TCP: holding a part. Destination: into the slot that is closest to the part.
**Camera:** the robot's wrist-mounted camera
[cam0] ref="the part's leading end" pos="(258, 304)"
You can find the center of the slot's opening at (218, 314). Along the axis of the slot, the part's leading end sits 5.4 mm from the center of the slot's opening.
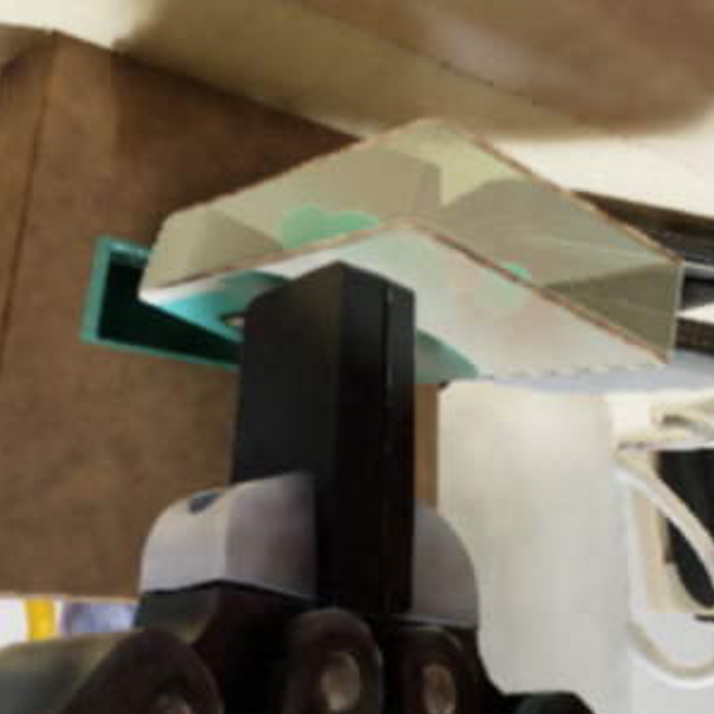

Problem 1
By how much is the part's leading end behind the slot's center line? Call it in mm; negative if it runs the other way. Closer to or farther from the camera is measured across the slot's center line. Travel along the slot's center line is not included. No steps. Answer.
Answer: 4.6
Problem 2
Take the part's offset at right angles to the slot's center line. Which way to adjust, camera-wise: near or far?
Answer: Near.
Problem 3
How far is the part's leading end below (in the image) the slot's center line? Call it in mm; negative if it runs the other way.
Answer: -0.1
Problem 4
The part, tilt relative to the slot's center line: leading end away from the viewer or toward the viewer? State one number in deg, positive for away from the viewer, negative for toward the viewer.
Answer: 6
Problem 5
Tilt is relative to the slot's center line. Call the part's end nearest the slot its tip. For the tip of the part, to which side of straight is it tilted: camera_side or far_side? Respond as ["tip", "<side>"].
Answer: ["tip", "far_side"]
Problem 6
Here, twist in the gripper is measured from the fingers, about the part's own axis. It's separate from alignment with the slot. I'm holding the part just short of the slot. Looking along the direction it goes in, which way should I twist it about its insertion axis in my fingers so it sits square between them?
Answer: Counterclockwise
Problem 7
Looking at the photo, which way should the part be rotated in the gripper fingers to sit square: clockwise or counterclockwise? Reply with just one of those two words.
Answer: counterclockwise
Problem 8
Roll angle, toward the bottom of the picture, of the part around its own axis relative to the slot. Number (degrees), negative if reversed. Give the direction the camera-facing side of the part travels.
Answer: -12
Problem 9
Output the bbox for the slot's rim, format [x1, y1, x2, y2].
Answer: [95, 242, 322, 380]
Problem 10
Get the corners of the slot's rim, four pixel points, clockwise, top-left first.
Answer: (108, 242), (322, 294), (317, 380), (95, 338)
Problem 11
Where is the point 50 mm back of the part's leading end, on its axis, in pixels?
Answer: (452, 261)
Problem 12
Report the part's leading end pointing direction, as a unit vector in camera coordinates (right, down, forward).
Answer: [-0.54, 0.28, 0.79]
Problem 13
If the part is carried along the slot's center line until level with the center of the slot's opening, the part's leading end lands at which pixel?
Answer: (239, 308)
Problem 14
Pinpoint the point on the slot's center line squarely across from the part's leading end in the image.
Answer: (236, 310)
